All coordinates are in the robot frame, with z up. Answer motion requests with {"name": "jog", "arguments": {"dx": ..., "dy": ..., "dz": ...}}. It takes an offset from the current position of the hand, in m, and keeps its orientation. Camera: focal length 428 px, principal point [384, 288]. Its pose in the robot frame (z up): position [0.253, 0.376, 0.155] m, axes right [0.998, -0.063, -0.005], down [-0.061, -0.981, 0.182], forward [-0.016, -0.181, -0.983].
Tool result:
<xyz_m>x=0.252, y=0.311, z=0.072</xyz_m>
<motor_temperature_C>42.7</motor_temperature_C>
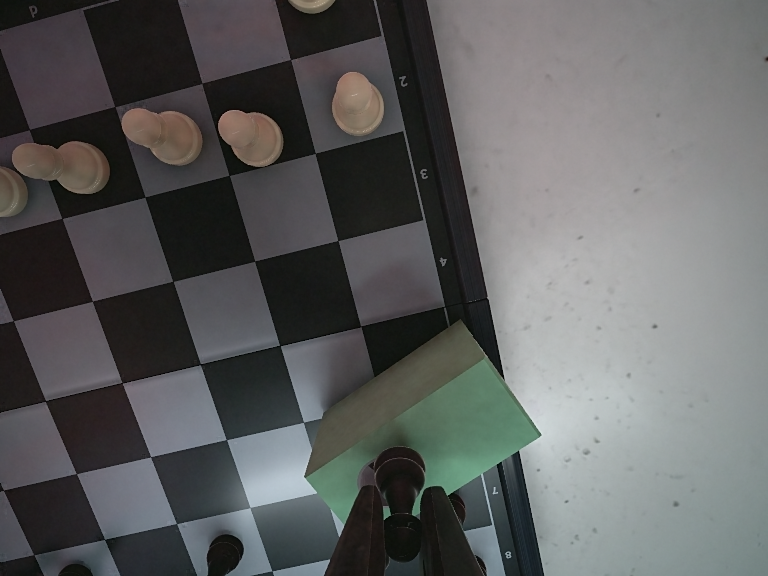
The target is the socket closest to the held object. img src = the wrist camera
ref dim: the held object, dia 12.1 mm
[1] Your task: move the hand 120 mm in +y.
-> {"name": "jog", "arguments": {"dx": 0.000, "dy": 0.120, "dz": 0.000}}
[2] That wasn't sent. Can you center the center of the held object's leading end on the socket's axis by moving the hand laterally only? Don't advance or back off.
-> {"name": "jog", "arguments": {"dx": -0.004, "dy": -0.008, "dz": 0.000}}
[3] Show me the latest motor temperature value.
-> 42.7 C
